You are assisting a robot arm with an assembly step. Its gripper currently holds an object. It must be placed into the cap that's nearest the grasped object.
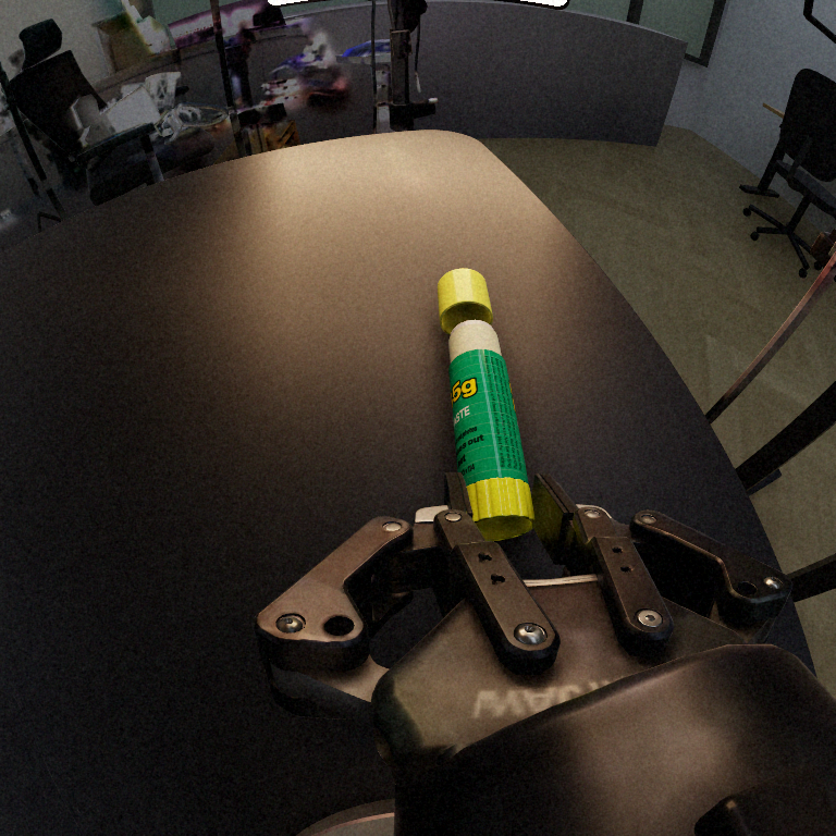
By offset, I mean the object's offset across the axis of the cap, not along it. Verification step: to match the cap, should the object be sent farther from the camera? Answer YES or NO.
NO
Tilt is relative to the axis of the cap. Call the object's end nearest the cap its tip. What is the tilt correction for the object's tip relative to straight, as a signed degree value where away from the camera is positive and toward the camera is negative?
-3.3°
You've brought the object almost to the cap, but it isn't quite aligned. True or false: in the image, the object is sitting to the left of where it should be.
False
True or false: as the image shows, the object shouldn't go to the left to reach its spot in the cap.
False
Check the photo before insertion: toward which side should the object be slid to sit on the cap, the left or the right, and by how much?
The left, 2.1 mm
